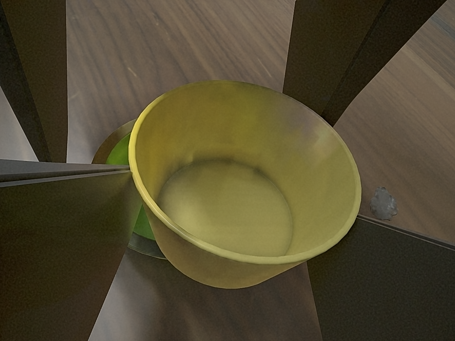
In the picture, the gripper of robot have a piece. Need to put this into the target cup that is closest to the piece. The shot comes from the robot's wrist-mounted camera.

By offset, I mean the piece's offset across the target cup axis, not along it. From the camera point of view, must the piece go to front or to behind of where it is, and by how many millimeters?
To behind, 14.1 mm
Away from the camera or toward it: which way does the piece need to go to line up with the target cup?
away
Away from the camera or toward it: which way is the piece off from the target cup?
toward
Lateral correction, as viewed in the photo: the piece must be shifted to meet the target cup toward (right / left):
Left
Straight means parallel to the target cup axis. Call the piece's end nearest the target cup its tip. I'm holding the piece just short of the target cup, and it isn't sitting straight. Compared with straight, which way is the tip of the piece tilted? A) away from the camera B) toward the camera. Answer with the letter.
B
